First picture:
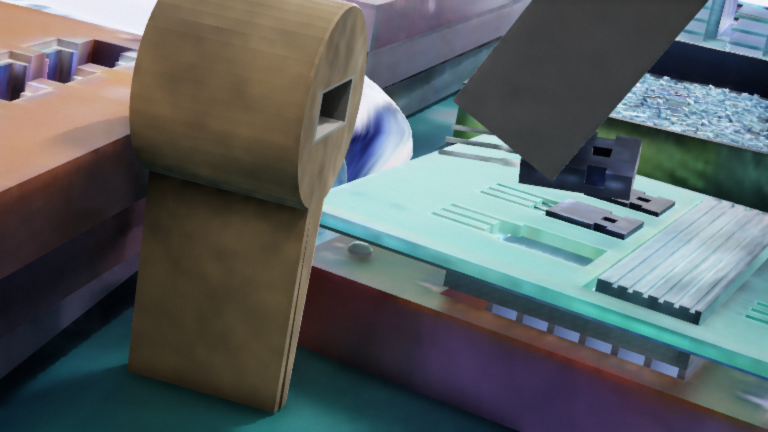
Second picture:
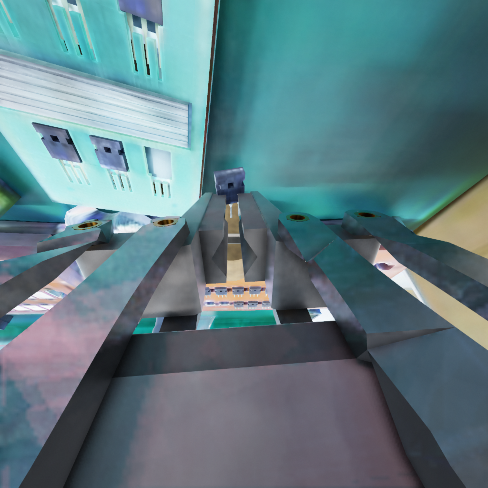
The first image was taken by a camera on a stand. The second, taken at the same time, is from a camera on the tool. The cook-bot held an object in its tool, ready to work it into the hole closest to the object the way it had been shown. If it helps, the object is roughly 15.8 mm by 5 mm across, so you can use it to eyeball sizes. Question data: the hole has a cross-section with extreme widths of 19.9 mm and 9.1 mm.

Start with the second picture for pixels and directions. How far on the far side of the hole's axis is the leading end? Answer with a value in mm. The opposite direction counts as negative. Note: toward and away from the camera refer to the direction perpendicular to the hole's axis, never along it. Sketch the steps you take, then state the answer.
The second picture: leading end at (231, 217), hole at (231, 238)
The first picture: leading end at (445, 138), hole at (334, 108)
Let g be the gap along the axis, d the offset away from the second picture's camera, and s the offset to the right in the second picture
s ≈ 0.3 mm
In the second picture it looks 14.6 mm out along the axis: 0.61 g + 0.79 d = 14.6
In the first picture it looks 22.1 mm out along the axis: 0.97 g + 0.07 d - 0.24 s = 22.1
Solving: g = 22.8 mm, d = 0.9 mm
Final answer: 0.9
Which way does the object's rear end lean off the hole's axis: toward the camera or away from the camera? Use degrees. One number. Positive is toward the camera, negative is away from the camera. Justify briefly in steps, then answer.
If it were straight, the object would be seen about 44° from end-on
It's seen about 40° from end-on
Its rear end leans 44 - 40 = 4° toward the camera, so its leading end points away from the camera
Final answer: 4
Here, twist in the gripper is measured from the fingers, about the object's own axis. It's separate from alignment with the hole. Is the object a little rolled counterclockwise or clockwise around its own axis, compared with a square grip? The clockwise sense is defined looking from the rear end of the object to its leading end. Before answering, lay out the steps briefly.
Across its leading end, its midline runs from (222, 219) to (239, 215)
Square in the fingers, that would run from (222, 217) to (239, 217)
So it's rolled about 13° counterclockwise
Final answer: Counterclockwise
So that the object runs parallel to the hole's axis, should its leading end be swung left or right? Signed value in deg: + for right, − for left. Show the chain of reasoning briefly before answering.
Leading end at (231, 217)
30 mm back along its center line: (229, 182)
If it were straight, that would be at (230, 179)
The difference has a component of 0.3 px left
At about 1.8 px/mm, that's 0.3 / 1.8 = 0.2 mm
Its rear end leans asin(0.2 / 30) = 0° that way
Final answer: 0
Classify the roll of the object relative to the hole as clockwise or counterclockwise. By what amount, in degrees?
16° counterclockwise
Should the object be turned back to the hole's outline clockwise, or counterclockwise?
clockwise
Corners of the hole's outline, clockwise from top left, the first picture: (323, 93), (352, 78), (344, 121), (315, 140)
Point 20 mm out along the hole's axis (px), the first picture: (432, 131)
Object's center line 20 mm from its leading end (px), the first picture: (548, 155)
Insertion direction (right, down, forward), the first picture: [-0.95, -0.24, 0.20]
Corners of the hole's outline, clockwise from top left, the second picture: (219, 234), (244, 234), (244, 243), (218, 243)
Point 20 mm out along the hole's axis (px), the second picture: (231, 221)
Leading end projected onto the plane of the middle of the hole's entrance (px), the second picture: (232, 237)
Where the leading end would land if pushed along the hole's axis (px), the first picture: (333, 112)
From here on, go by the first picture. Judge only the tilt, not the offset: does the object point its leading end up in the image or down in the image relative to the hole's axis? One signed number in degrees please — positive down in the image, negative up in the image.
4
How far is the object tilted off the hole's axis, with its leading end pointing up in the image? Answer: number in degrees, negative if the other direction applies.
-4
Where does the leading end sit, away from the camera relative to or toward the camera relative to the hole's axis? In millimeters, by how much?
0.1 mm toward
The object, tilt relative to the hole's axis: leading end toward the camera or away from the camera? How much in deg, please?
1° away
